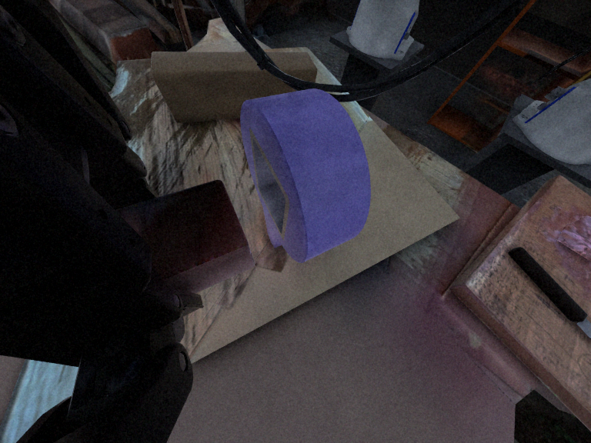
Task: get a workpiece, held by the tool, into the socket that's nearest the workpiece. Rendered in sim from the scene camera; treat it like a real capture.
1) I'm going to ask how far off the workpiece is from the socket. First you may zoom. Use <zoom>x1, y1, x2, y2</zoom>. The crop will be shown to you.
<zoom>140, 80, 350, 290</zoom>
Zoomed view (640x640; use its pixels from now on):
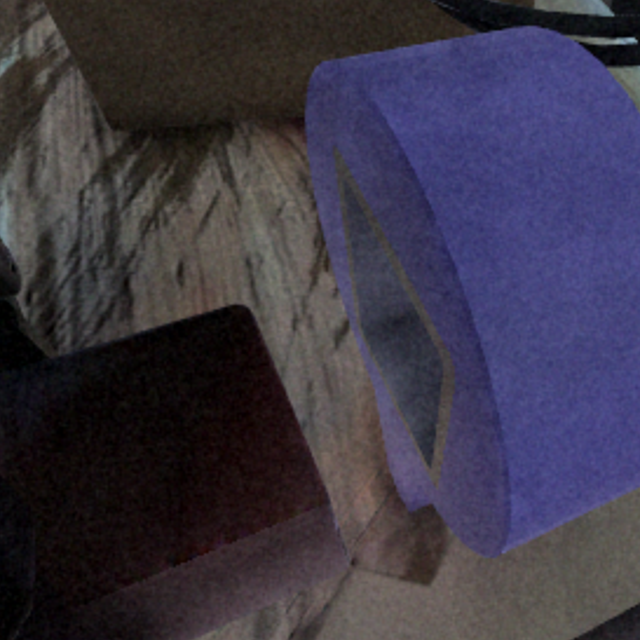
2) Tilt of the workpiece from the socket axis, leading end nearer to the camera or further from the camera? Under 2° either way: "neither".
neither
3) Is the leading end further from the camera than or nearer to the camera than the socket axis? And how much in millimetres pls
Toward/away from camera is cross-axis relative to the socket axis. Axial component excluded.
Hard to tell from this view: somewhere between 4 mm nearer and 7 mm further. A closer look or another angle would help.
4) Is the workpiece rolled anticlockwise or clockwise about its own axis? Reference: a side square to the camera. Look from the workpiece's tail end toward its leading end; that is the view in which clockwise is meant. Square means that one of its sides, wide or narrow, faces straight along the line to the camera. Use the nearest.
anticlockwise
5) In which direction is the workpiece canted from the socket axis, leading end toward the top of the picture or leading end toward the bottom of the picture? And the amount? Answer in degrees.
0°
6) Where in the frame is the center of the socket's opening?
[392, 341]
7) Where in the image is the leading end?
[308, 448]
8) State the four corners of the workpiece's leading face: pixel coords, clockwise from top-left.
[248, 297], [332, 502], [354, 566], [293, 416]
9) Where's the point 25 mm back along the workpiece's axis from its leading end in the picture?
[188, 493]
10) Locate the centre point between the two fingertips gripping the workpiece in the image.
[96, 560]
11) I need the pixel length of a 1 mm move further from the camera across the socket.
0.9
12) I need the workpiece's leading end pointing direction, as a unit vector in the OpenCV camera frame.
[0.89, -0.36, 0.29]
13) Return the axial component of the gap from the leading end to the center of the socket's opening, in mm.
26 mm
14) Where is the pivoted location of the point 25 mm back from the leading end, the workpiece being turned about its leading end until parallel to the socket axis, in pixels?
[188, 493]
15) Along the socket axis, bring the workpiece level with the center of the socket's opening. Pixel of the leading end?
[416, 407]
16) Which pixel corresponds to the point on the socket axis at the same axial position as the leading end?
[279, 379]
